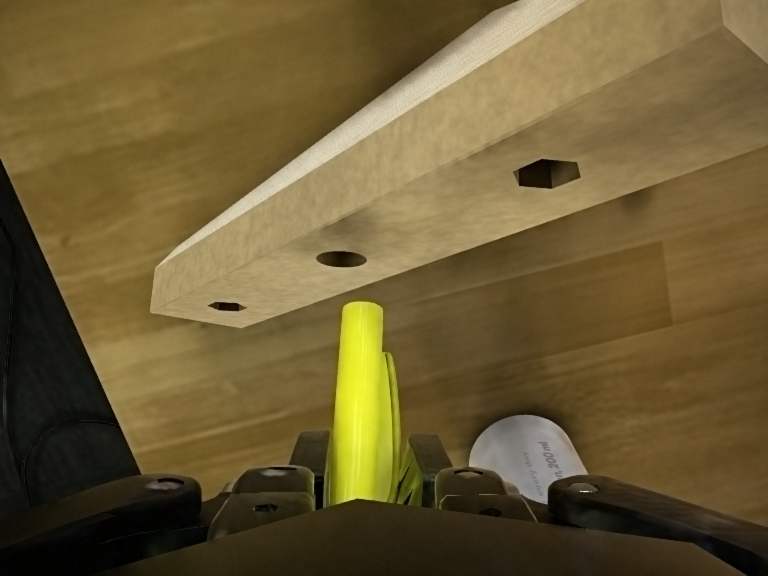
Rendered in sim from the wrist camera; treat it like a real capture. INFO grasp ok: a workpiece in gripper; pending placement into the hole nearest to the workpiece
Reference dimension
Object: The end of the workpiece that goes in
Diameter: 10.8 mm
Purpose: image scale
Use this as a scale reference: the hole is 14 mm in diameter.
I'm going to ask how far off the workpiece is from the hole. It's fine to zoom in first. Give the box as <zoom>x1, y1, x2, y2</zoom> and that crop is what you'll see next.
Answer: <zoom>190, 180, 510, 500</zoom>
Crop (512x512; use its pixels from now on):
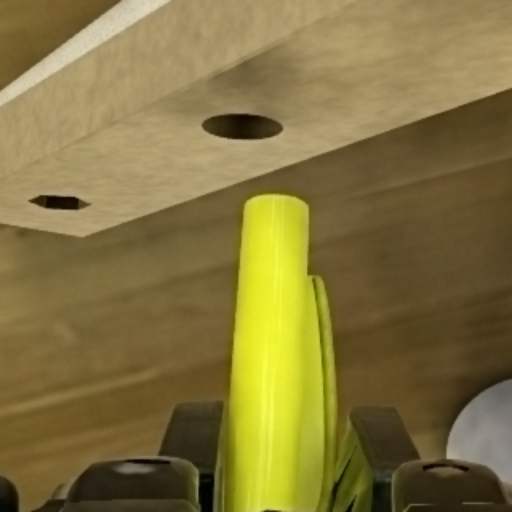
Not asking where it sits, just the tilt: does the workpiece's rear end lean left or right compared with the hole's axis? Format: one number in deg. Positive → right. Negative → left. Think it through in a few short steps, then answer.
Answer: Leading end at (276,206)
30 mm back along its center line: (268,386)
If it were straight, that would be at (271,392)
The difference has a component of 3.2 px left
At about 6.47 px/mm, that's 3.2 / 6.47 = 0.5 mm
Its rear end leans asin(0.5 / 30) = 1° that way, so its leading end points right
Final answer: -1
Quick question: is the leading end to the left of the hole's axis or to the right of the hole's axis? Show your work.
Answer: Leading end at (276,206), hole at (242,127)
Gap along the axis ≈ 15.0 mm
Pushed straight in, it lands at (279,120)
Its miss has a component of 36.4 px right
Scale that way ≈ 5.88 px/mm
Offset = 36.4 / 5.88 = 6.2 mm
Final answer: Right
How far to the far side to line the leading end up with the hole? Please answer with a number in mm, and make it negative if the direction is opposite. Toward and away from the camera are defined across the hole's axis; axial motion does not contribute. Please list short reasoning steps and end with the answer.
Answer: Leading end at (276,206), hole at (242,127)
Gap along the axis ≈ 15.0 mm
Pushed straight in, it lands at (279,120)
Its miss has a component of 8.2 px to the near side
Scale that way ≈ 1.89 px/mm
Offset = 8.2 / 1.89 = 4.3 mm
Final answer: +4.3
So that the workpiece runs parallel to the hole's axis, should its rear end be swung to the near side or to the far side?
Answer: Far side
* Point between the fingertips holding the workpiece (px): (277,469)
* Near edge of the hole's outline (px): (242,113)
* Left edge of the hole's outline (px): (201,125)
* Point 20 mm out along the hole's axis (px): (237,240)
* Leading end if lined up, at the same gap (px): (239,211)
